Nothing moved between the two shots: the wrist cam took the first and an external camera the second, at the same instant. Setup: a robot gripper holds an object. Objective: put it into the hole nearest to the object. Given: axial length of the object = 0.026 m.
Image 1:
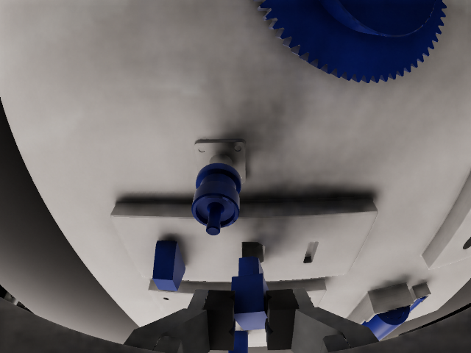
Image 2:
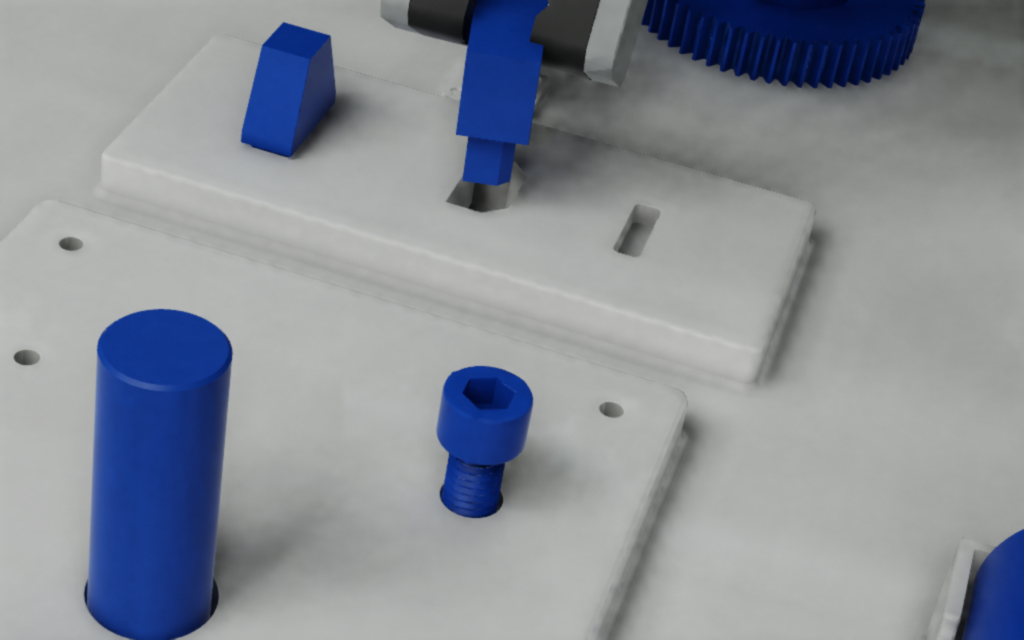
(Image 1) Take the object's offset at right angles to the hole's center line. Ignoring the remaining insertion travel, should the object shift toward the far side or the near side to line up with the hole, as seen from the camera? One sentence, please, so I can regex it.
It should shift toward the near side.
